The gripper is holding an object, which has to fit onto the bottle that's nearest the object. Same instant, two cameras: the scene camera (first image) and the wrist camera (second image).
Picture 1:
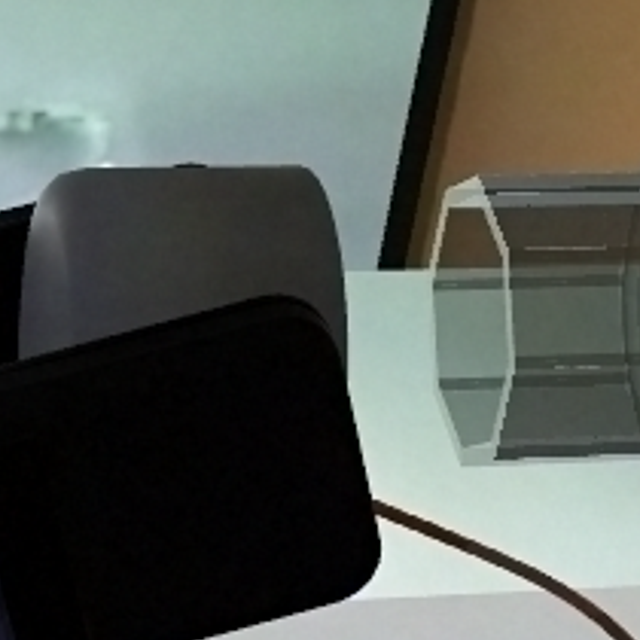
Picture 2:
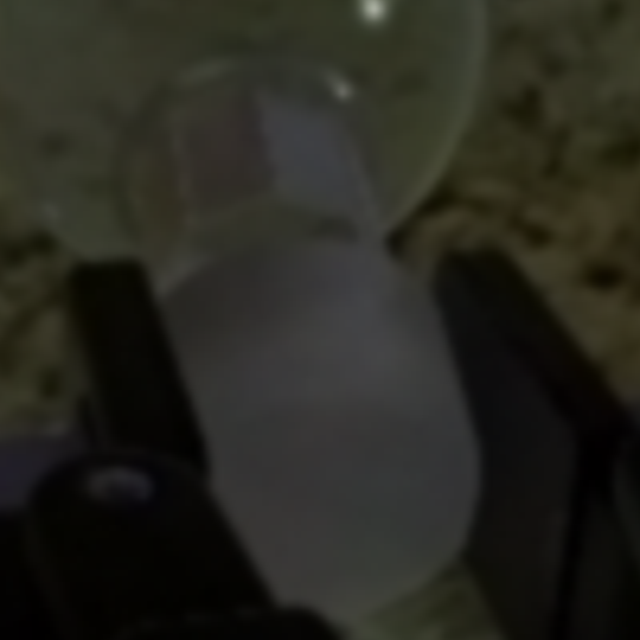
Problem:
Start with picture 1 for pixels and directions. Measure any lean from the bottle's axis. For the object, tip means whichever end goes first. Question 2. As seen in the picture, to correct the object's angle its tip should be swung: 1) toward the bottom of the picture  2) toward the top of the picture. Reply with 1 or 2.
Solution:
2

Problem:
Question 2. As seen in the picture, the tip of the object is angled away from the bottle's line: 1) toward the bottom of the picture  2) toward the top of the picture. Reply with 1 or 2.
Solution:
1

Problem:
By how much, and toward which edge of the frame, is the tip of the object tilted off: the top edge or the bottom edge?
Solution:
2° toward the bottom edge

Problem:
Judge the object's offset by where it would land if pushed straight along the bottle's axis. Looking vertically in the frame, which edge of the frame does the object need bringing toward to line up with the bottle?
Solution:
The top edge
